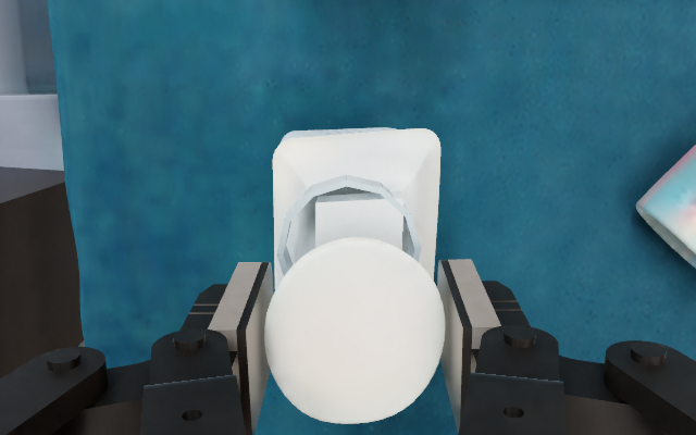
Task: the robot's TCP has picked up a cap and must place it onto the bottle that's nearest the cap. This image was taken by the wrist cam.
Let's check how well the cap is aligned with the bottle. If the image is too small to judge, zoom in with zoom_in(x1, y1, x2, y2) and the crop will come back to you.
zoom_in(160, 65, 530, 435)
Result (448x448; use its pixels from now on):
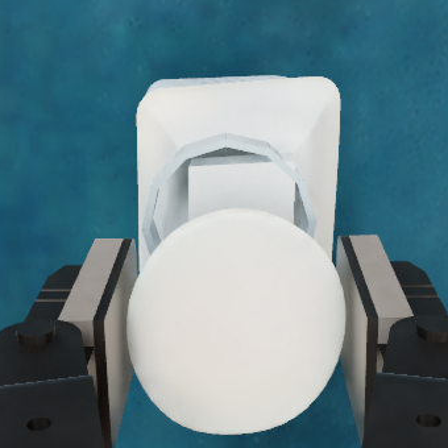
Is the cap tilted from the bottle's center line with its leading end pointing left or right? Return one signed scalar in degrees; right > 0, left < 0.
1
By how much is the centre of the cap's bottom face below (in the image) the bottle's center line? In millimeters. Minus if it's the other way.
14
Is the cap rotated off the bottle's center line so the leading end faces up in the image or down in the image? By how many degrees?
Down, 8°
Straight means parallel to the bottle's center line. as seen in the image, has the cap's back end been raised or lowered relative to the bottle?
it's been raised.
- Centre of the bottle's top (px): (230, 225)
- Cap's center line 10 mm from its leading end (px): (235, 324)
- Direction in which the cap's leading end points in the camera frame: [0.00, -0.03, 1.00]
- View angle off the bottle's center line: 12°
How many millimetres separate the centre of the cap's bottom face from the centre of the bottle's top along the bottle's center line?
Can't tell exactly when looking along the axis: about 0 to 17 mm. A look from the side would help.
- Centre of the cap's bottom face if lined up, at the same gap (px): (231, 238)
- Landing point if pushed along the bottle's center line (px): (234, 296)
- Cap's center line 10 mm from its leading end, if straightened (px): (236, 332)
